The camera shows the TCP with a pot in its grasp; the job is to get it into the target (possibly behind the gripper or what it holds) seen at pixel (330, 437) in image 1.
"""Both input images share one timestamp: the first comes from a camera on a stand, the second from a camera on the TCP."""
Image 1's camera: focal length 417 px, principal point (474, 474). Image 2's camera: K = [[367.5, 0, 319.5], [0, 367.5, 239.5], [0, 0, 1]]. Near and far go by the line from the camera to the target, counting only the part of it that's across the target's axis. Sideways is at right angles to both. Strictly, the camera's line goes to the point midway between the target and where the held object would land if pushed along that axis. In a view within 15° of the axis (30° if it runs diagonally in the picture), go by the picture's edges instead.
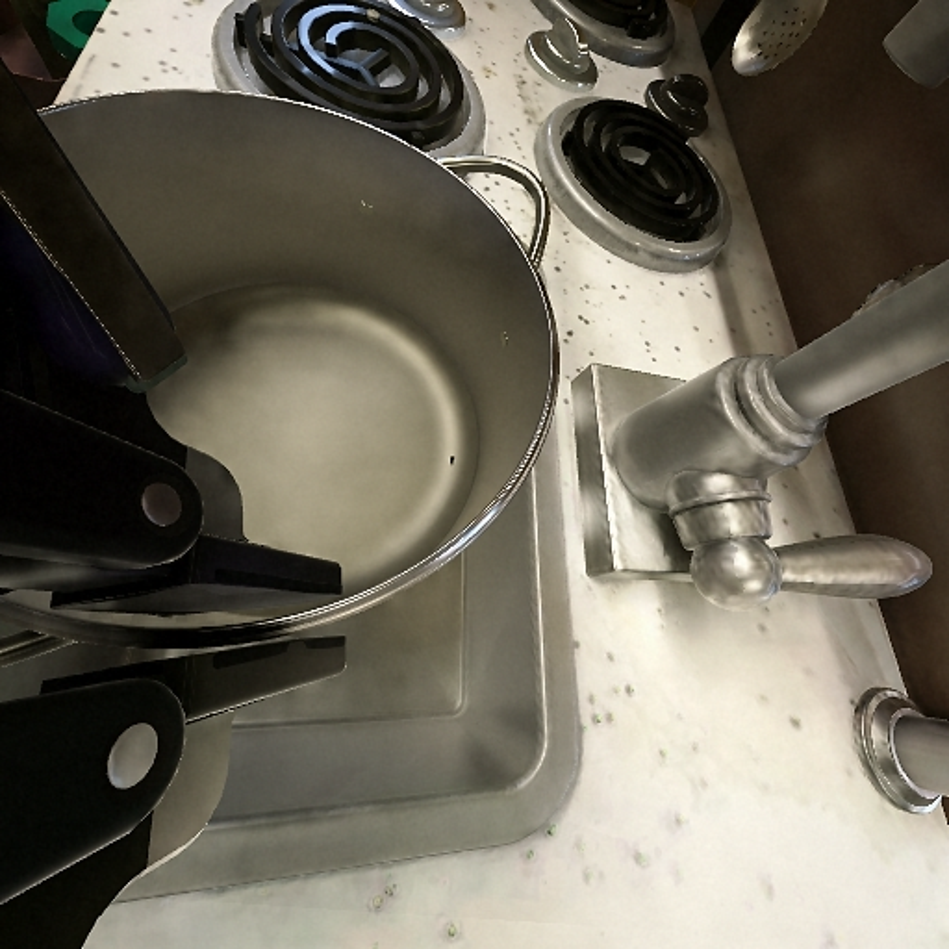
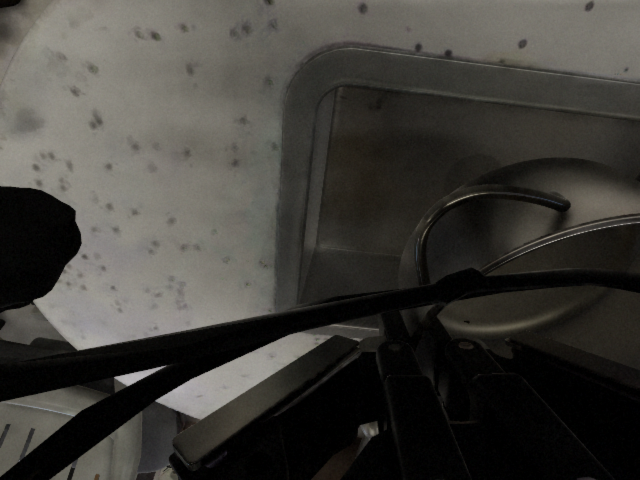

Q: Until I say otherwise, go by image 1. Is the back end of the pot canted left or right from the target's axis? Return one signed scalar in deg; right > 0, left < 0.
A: -4
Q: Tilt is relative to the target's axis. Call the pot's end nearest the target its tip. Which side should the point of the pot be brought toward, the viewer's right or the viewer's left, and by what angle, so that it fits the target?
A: The viewer's left, 4°
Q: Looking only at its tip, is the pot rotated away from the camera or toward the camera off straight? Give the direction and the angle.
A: Toward the camera, 3°
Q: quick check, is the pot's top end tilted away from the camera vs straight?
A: yes
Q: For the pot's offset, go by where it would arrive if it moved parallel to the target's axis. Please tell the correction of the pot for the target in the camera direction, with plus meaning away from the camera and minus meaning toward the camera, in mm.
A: +2.6 mm
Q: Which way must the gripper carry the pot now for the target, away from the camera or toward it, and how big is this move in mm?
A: Away from the camera, 2.6 mm.
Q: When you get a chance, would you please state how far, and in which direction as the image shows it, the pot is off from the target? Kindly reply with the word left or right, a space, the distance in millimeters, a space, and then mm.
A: left 8.3 mm
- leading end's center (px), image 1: (304, 434)
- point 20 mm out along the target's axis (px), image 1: (328, 411)
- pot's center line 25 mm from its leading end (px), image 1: (289, 393)
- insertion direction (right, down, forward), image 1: [-0.28, 0.33, 0.90]
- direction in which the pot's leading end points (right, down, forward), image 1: [-0.21, 0.37, 0.91]
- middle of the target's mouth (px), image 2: (505, 254)
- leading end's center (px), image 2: (509, 256)
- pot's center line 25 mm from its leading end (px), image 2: (531, 289)
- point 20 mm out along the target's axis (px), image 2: (518, 281)
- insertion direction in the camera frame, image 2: [0.04, -0.64, 0.76]
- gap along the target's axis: 1.00 cm
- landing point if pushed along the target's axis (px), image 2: (503, 243)
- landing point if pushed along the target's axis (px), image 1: (306, 446)
